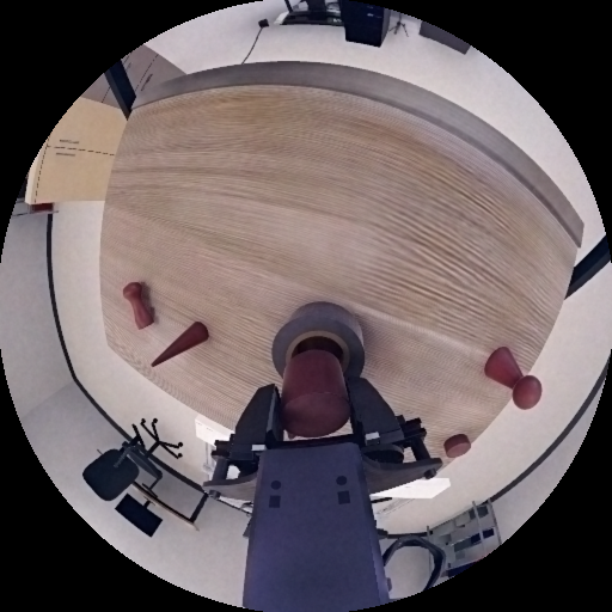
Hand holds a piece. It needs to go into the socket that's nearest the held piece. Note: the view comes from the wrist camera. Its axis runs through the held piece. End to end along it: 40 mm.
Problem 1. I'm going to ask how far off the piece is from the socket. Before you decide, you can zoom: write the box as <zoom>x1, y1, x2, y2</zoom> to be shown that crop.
<zoom>240, 310, 380, 450</zoom>
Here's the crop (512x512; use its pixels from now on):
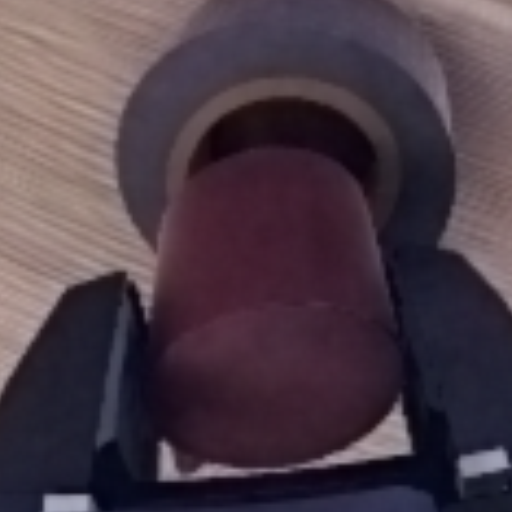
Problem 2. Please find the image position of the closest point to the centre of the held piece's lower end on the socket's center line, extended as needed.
[268, 227]
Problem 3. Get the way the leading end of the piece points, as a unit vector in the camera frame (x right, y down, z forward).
[-0.01, -0.34, 0.94]
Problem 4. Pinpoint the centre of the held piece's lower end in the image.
[262, 234]
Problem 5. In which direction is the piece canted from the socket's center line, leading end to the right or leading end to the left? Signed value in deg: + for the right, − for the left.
-12
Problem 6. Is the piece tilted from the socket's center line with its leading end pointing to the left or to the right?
left
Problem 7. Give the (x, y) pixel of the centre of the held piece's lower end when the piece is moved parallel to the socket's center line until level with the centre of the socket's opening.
[274, 192]
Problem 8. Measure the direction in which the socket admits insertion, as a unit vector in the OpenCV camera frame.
[0.19, -0.29, 0.94]
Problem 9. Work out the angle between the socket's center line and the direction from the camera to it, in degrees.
33°
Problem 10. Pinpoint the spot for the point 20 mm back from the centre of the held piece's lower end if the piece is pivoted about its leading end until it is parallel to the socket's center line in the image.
[242, 302]
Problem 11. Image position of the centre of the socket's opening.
[280, 185]
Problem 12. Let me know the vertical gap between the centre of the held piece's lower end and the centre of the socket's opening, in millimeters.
15 mm
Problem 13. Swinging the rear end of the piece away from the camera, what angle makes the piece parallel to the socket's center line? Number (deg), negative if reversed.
0
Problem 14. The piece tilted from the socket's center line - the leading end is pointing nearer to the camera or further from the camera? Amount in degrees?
0°
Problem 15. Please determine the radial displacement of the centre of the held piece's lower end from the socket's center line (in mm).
2 mm
